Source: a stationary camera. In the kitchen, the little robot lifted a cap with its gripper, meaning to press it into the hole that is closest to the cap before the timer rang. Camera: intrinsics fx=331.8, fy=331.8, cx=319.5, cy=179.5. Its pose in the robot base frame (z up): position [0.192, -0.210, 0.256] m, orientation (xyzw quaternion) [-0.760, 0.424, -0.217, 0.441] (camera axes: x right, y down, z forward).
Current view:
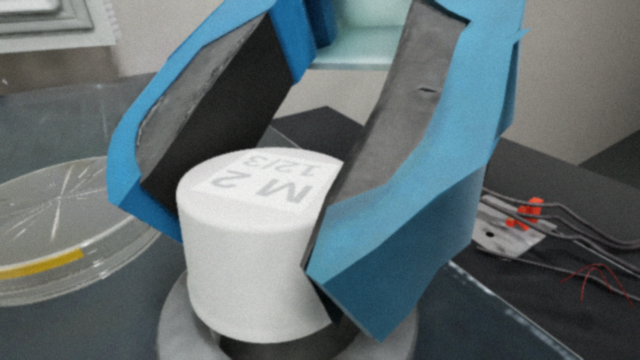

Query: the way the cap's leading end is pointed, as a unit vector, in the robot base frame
[-0.12, 0.01, -0.99]

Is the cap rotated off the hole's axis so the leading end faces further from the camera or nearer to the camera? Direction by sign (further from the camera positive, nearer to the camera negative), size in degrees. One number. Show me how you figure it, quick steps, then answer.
If it were straight, the cap would be seen about 44° from end-on
It's seen about 49° from end-on
Its upper end leans 49 - 44 = 5° further from the camera, so its leading end points nearer to the camera
=> -5

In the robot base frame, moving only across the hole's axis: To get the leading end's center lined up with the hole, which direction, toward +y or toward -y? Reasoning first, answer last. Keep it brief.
Move to the right ≈ 2.9 mm, along [0.71, -0.71, 0.00]
Move further from the camera ≈ 1.2 mm, along [0.71, 0.71, 0.00]
y: 2.9 × -0.71 + 1.2 × 0.71 = -1.2 mm
=> -y

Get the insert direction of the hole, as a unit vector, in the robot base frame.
[0.00, 0.00, -1.00]

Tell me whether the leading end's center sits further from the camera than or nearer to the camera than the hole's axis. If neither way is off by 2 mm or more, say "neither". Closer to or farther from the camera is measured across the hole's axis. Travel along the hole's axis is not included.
neither

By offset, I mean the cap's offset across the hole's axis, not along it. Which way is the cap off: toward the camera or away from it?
Toward the camera, 1.2 mm.

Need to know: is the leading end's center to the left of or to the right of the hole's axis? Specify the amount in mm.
2.9 mm left

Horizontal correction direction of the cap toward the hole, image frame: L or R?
R

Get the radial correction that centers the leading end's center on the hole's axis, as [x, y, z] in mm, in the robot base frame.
[2.9, -1.2, 0.0]

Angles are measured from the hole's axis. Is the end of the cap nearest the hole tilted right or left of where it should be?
left

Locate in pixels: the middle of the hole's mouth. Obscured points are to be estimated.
[289, 293]

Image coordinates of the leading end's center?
[275, 272]

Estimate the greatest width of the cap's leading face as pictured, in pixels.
168

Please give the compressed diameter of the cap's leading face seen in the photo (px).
115

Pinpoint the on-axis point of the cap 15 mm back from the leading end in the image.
[273, 222]

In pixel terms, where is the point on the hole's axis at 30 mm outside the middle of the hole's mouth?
[277, 204]

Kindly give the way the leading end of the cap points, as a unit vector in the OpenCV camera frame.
[-0.03, 0.90, 0.43]

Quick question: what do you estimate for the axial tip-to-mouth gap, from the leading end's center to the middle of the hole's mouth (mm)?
10.1

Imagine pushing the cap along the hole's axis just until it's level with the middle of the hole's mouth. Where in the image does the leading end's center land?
[279, 298]
